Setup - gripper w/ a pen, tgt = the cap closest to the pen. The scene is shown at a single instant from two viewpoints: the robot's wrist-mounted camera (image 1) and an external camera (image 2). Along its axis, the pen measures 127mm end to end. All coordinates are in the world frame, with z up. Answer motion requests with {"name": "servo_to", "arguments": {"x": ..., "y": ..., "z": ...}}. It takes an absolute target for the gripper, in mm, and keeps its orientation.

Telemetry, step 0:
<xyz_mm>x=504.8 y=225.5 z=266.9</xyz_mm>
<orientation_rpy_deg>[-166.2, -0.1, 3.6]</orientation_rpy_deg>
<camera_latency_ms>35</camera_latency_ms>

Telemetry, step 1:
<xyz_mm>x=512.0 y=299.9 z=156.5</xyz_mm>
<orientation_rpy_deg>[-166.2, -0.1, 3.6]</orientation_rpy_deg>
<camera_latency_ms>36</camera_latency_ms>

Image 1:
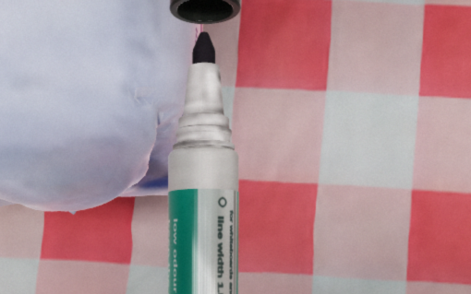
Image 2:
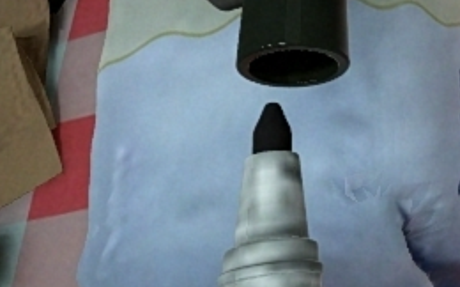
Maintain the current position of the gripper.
{"name": "servo_to", "arguments": {"x": 512.0, "y": 299.9, "z": 156.5}}
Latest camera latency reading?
36 ms
